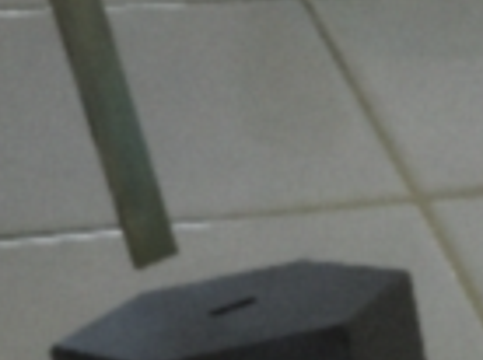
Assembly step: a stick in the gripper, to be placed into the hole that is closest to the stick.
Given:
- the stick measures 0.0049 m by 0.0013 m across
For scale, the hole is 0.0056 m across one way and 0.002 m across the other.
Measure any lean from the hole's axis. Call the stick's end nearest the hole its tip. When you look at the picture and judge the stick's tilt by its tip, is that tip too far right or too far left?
The tip is too far right.
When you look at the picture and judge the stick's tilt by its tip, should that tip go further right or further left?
The tip should go further left.
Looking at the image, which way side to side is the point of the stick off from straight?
Right
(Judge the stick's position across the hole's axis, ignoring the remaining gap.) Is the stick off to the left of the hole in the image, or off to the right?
It's off to the left.
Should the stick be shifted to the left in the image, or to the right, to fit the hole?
It should be shifted to the right.
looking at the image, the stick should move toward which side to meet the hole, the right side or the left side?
the right side
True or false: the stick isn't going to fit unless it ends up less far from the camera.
True
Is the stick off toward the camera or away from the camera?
away from the camera
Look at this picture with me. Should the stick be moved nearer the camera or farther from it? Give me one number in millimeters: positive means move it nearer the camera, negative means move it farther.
+5.5 mm
